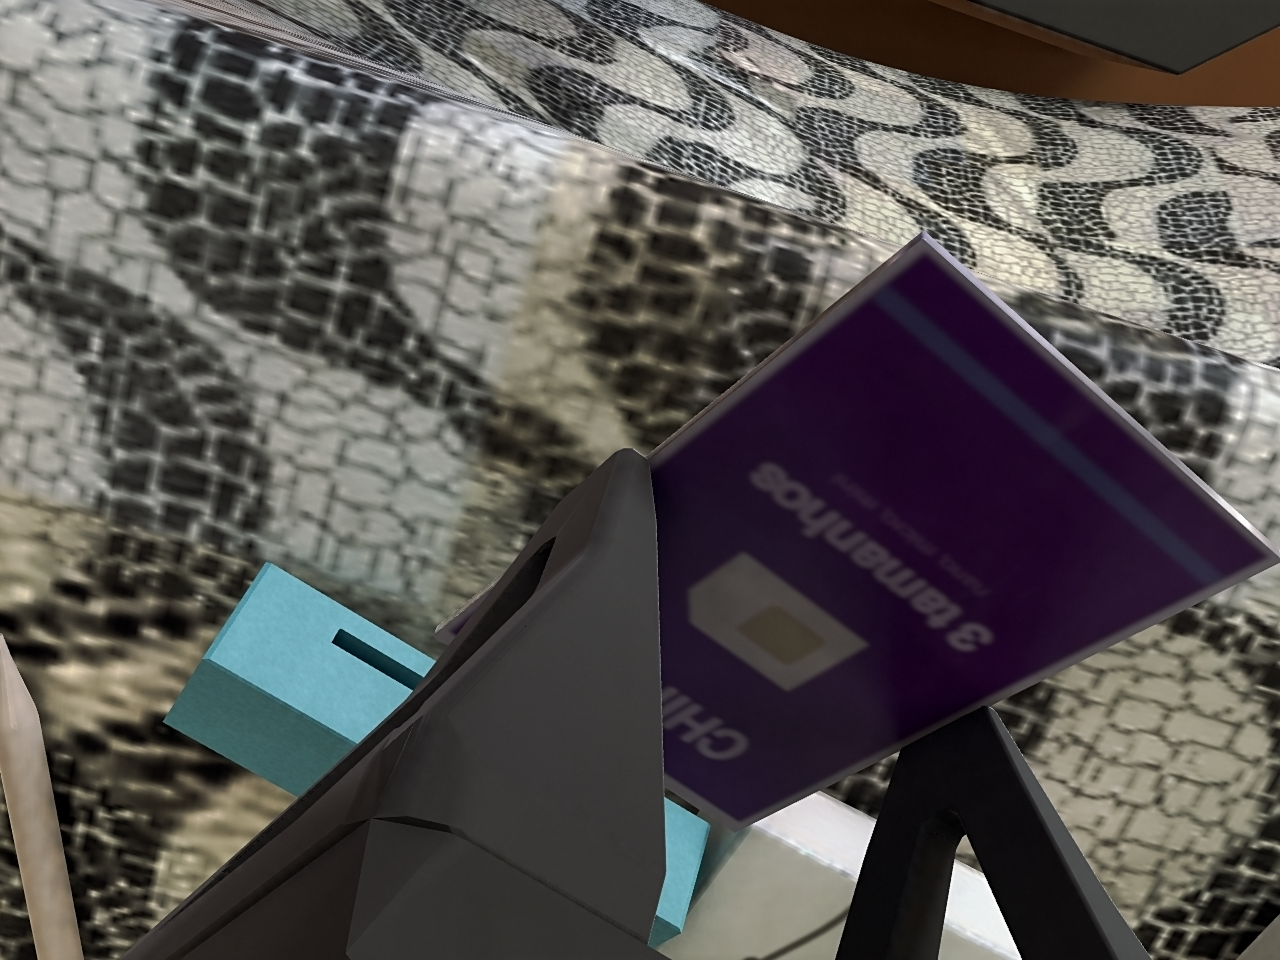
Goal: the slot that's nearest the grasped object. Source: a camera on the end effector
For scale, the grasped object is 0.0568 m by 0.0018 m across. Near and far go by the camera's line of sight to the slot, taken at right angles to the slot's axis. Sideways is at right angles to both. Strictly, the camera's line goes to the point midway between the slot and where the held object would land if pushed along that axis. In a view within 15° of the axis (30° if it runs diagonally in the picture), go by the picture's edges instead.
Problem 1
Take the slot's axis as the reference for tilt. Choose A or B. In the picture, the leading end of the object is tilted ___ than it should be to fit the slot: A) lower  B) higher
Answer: B

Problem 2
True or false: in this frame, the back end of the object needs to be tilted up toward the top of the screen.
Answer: True

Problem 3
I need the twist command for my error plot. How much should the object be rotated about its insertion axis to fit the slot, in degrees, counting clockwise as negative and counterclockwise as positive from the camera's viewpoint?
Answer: -2.7°

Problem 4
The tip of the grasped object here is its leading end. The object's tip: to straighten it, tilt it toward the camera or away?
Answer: Away, by 6.5°.

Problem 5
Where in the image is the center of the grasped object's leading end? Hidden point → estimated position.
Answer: [591, 733]

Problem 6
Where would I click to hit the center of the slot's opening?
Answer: [490, 726]

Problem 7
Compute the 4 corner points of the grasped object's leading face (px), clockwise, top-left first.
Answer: [436, 625], [736, 822], [734, 832], [432, 635]

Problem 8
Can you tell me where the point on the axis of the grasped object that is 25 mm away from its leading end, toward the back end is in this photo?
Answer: [701, 664]

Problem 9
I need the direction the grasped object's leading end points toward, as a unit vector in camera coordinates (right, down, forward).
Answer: [-0.61, 0.49, 0.62]

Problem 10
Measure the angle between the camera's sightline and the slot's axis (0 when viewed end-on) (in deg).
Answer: 33.9

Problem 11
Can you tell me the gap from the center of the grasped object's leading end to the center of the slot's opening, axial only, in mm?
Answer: 25.6

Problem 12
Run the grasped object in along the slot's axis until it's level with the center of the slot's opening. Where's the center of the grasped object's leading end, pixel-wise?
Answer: [516, 794]
